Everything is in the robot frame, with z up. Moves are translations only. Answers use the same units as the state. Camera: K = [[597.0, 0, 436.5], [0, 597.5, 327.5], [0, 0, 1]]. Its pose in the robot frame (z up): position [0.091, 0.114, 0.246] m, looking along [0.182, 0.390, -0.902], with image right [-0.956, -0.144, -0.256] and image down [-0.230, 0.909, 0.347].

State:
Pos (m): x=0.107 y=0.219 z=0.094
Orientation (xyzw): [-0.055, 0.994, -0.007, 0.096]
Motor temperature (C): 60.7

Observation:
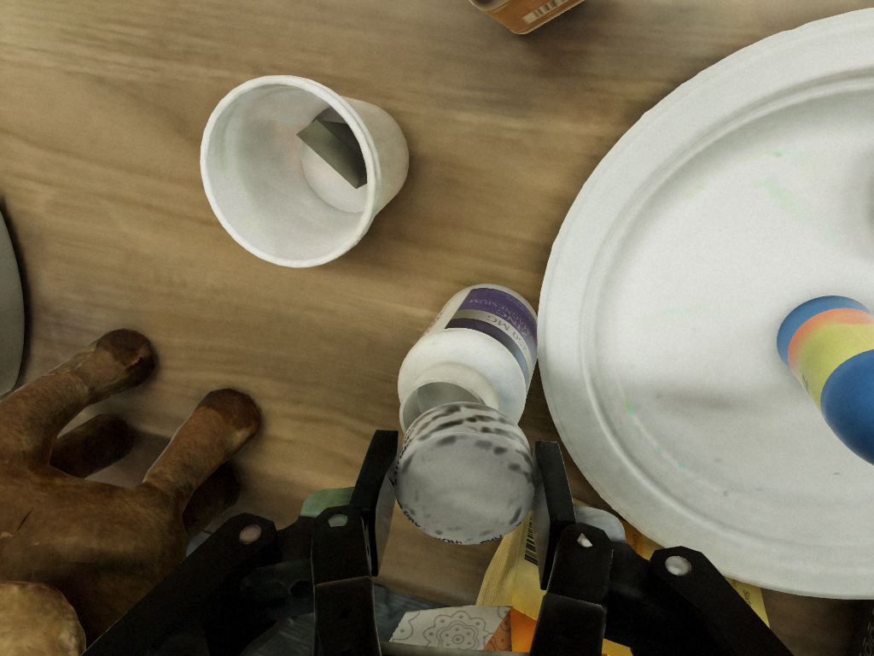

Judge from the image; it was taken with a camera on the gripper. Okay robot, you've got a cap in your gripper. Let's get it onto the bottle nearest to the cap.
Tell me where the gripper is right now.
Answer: x=0.107 y=0.219 z=0.094

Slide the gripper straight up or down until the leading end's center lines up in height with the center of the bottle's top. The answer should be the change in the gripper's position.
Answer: x=0.000 y=0.000 z=-0.012
